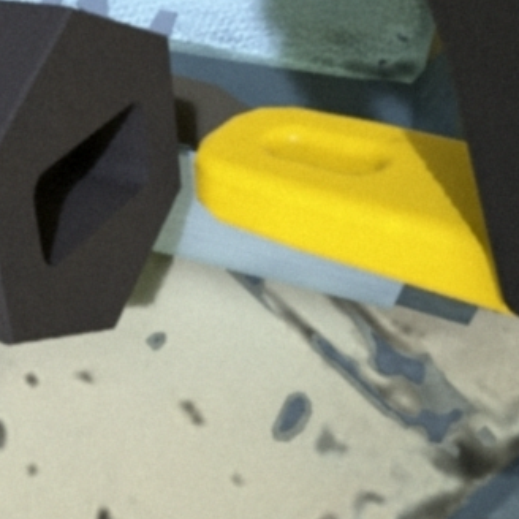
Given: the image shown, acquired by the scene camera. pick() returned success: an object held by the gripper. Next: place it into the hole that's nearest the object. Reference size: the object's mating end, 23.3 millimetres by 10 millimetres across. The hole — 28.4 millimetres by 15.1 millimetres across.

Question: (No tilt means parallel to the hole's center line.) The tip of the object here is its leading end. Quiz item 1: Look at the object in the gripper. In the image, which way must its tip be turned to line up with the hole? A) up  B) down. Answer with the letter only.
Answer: B
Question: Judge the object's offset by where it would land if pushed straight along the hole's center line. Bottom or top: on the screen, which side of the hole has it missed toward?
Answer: top
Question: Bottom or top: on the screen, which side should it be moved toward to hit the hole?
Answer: bottom
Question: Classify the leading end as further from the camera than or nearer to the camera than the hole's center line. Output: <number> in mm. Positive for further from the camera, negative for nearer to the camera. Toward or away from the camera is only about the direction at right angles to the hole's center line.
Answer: 16.5
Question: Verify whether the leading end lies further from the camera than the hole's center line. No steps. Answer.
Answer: Yes
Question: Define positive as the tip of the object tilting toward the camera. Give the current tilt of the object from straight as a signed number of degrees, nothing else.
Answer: -5
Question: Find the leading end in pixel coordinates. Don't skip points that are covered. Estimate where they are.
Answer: (216, 151)
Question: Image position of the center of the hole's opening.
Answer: (95, 181)
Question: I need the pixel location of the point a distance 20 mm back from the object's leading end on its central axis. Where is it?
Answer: (341, 184)
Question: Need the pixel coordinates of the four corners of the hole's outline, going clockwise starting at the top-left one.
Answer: (30, 181), (142, 94), (151, 181), (45, 275)
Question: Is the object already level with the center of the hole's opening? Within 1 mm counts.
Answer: No
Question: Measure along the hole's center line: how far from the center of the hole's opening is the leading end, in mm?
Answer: 9.5 mm
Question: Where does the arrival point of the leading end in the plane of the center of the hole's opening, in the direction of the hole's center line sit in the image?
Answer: (161, 140)
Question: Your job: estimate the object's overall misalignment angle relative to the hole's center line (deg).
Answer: 6°
